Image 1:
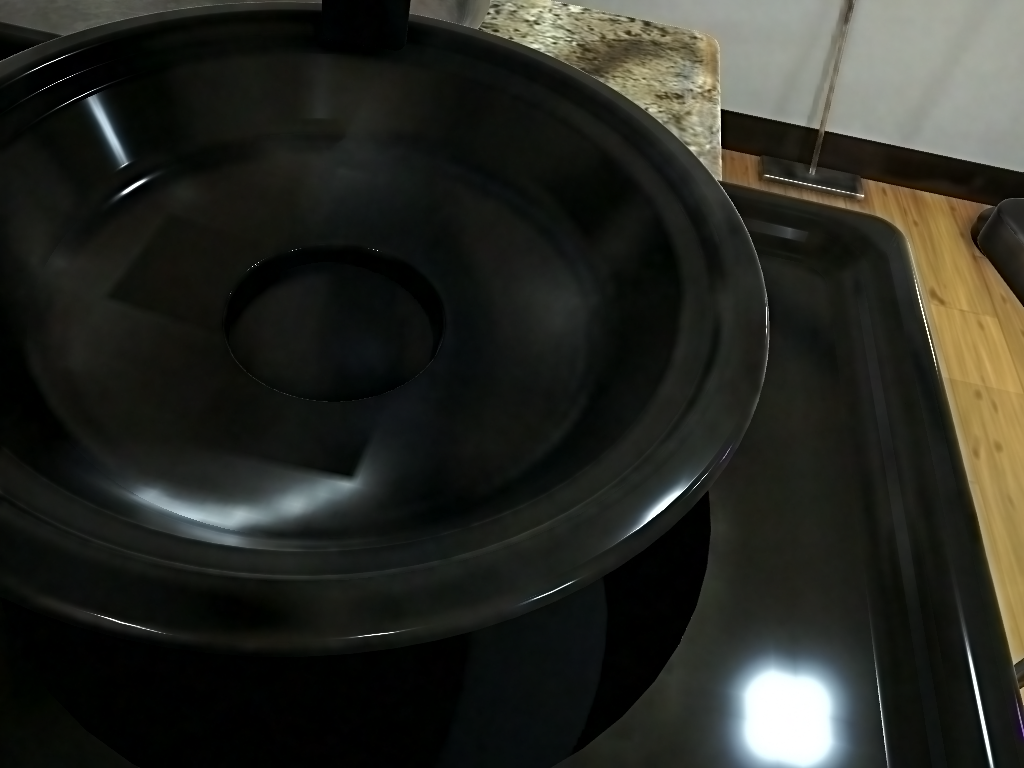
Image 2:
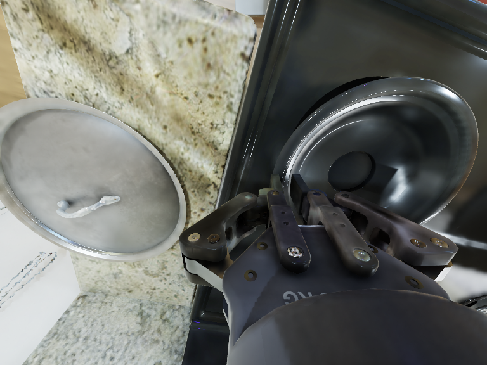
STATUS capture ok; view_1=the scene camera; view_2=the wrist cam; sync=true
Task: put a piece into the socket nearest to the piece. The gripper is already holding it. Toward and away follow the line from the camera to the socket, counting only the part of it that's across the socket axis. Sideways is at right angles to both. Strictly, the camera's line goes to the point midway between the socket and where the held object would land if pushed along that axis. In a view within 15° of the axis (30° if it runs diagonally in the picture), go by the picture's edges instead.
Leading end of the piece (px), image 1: x=336, y=330
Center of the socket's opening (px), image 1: x=376, y=453
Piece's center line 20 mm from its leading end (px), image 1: x=336, y=264
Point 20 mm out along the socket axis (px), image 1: x=377, y=398
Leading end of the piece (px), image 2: x=348, y=171
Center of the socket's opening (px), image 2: x=353, y=154
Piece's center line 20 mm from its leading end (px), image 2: x=359, y=179
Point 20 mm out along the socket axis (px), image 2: x=362, y=161
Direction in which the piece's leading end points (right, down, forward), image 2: [-0.02, -0.47, 0.88]
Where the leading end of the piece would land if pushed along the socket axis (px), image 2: x=338, y=162
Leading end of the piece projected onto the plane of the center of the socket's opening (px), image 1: x=338, y=404
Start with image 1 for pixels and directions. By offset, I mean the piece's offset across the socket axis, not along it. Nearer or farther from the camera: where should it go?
nearer
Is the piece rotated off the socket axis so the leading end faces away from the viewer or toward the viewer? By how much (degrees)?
1° away
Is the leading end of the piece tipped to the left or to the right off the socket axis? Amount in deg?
1° left
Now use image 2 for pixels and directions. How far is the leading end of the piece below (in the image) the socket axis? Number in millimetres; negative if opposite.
+16.5
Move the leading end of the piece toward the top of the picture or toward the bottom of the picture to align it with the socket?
Up
